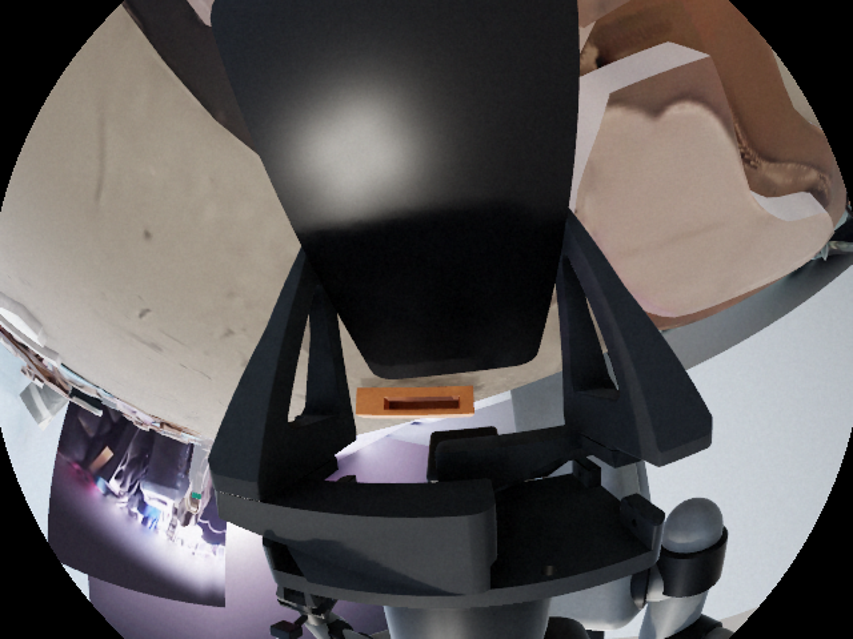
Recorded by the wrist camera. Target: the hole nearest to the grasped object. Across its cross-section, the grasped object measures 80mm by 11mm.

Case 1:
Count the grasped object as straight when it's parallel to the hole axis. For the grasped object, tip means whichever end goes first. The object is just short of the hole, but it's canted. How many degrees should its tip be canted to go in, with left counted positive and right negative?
+5°

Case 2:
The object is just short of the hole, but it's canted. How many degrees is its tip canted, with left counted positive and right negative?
-5°

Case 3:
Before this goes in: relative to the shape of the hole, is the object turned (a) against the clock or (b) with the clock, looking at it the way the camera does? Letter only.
a

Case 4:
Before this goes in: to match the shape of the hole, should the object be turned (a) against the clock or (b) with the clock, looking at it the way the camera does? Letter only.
b

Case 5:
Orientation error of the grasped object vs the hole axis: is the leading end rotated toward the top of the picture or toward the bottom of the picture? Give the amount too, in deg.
Down, 15°

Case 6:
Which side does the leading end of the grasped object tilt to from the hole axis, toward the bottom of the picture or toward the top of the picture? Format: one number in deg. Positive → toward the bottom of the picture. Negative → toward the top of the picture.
+15

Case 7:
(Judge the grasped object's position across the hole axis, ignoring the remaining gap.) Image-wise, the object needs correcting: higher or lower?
Higher

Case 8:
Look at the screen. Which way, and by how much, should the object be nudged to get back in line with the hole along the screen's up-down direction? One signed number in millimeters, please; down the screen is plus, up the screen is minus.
-6.1 mm

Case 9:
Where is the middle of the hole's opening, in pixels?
(421, 403)

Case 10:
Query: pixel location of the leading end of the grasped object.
(454, 364)

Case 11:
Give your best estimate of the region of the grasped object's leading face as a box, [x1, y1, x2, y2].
[386, 346, 525, 380]

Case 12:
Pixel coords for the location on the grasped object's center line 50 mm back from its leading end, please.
(444, 295)

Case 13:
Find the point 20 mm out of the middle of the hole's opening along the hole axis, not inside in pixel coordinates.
(419, 400)

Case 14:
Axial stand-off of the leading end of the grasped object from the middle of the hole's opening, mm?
Can't tell exactly when looking along the axis: about 174 to 208 mm. A side view would help.

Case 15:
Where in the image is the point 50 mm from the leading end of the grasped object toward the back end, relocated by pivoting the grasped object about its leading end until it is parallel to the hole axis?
(458, 325)

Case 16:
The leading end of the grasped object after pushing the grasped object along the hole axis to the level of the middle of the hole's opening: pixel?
(450, 408)
